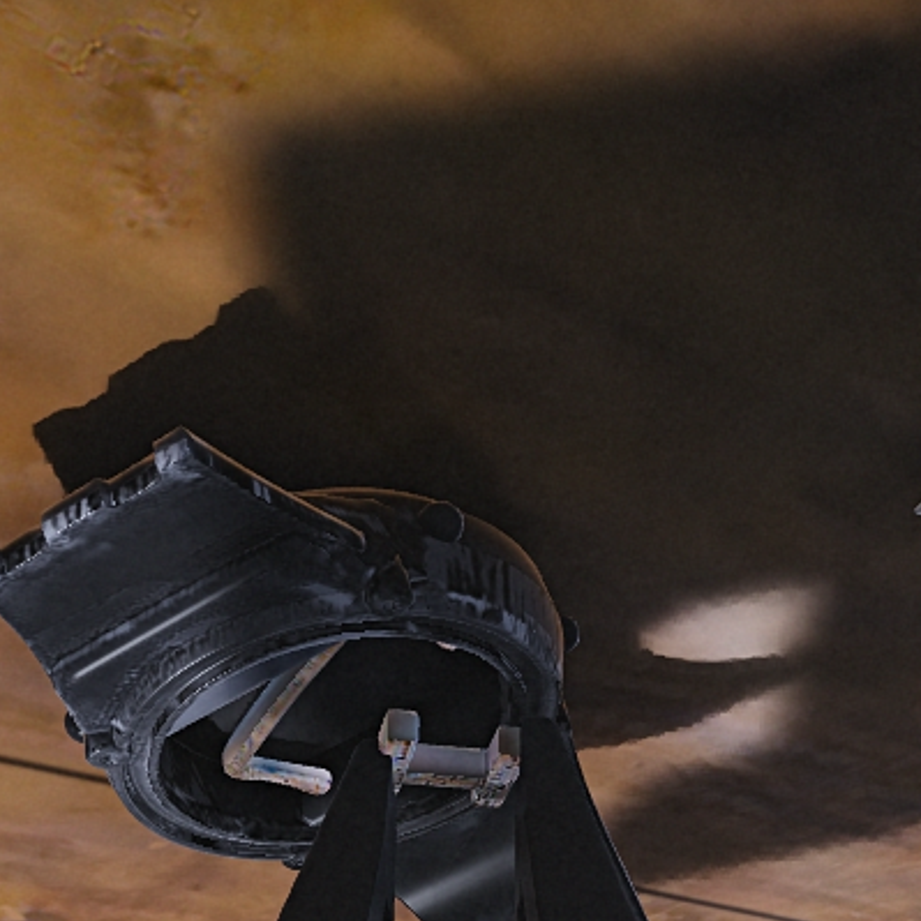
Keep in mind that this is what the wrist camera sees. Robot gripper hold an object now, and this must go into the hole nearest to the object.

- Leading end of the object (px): [447, 744]
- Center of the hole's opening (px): [341, 747]
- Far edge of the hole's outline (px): [365, 831]
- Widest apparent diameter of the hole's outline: 364 px
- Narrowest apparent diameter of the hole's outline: 192 px
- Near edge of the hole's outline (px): [312, 645]
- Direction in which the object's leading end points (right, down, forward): [0.01, -0.87, 0.49]
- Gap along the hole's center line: 3.1 mm
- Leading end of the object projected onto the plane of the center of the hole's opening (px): [440, 718]

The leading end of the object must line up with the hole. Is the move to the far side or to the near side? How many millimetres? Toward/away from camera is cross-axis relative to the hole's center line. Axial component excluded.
Far side, 0.9 mm

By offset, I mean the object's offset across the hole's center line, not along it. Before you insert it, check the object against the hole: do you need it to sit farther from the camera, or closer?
Farther

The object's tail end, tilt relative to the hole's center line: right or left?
Left

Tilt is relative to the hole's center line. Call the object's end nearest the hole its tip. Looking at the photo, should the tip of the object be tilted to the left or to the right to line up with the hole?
To the left.

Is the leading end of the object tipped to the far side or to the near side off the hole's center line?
Near side

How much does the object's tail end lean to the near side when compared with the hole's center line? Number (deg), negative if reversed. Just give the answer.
-4
